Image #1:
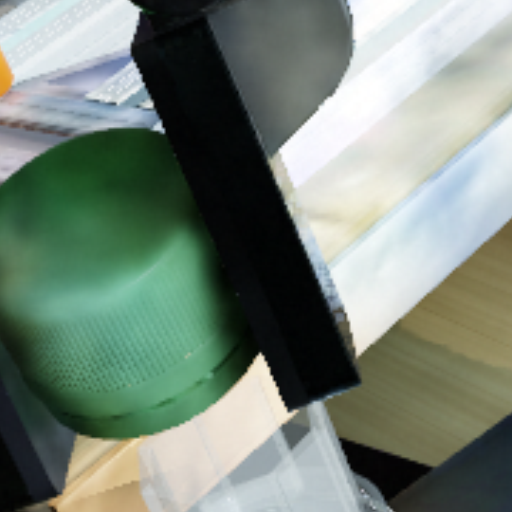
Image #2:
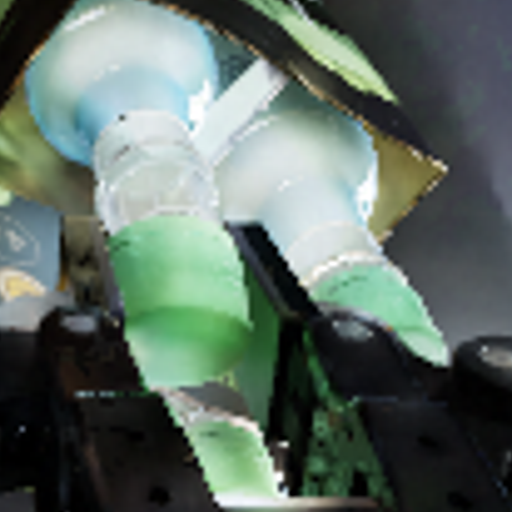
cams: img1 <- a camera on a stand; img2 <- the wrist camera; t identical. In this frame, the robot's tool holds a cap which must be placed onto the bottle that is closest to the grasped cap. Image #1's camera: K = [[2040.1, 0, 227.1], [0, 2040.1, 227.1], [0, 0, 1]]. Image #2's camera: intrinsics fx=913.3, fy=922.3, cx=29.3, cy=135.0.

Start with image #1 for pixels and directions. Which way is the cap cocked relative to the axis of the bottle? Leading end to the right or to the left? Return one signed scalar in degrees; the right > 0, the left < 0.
5

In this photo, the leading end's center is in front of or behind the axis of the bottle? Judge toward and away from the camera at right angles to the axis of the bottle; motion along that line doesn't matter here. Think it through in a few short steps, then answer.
Image #1: leading end at (153, 342), bottle at (229, 438)
Image #2: leading end at (165, 260), bottle at (172, 247)
Let g be the gap along the axis, d the offset away from image #1's camera, and s the offset to the right in image #1
s ≈ -3.0 mm
In image #1 it looks 11.8 mm out along the axis: 0.84 g + 0.53 d = 11.8
In image #2 it looks 1.8 mm out along the axis: 0.64 g - 0.75 d + 0.16 s = 1.8
Solving: g = 10.4 mm, d = 5.8 mm
So: Behind

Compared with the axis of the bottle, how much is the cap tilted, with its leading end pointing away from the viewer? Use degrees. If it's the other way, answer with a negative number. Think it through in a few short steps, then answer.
Leading end at (153, 342)
10 mm back along its center line: (114, 275)
If it were straight, that would be at (117, 260)
The difference has a component of 10.2 px toward the viewer
At about 4.63 px/mm, that's 10.2 / 4.63 = 2.2 mm
Its rear end leans asin(2.2 / 10) = 13° that way, so its leading end points away from the viewer
So: 13

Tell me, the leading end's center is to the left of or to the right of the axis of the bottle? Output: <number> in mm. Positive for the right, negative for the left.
-3.0
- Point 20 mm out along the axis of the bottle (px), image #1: (157, 274)
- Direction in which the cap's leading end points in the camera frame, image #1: [0.35, 0.68, 0.64]
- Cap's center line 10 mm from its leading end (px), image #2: (172, 306)
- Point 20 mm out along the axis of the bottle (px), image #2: (194, 319)
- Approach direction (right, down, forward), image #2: [-0.06, -0.52, 0.85]
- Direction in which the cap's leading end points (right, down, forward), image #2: [0.00, -0.70, 0.72]
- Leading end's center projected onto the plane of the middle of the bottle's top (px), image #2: (155, 225)
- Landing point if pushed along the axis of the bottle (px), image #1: (189, 422)
